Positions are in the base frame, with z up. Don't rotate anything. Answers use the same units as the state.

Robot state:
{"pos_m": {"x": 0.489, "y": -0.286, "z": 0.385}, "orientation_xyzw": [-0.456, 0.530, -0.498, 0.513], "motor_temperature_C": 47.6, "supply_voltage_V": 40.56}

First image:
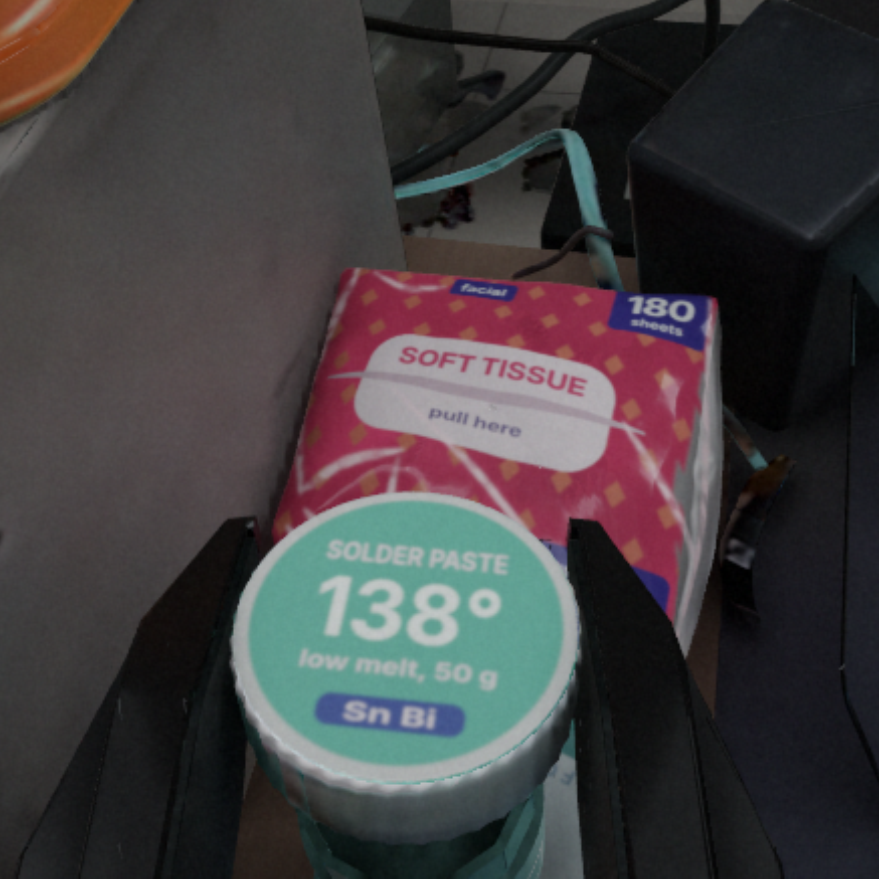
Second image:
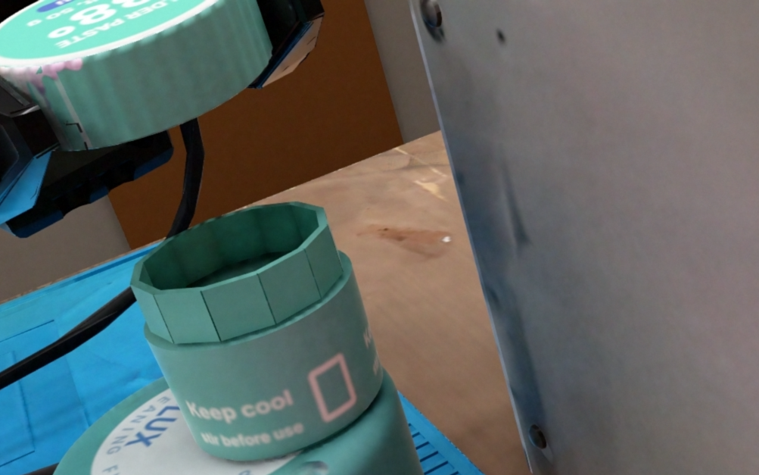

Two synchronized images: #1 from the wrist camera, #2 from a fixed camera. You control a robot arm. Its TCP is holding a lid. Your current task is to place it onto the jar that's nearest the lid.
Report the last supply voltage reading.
40.56 V
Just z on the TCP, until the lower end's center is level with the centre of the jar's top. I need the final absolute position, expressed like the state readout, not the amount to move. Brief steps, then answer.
Now at {"x": 0.489, "y": -0.286, "z": 0.385}
Move by {"x": 0.000, "y": 0.000, "z": -0.027}
x: 0.489 + 0.000 = 0.489
y: -0.286 + 0.000 = -0.286
z: 0.385 - 0.027 = 0.358
=> {"x": 0.489, "y": -0.286, "z": 0.358}
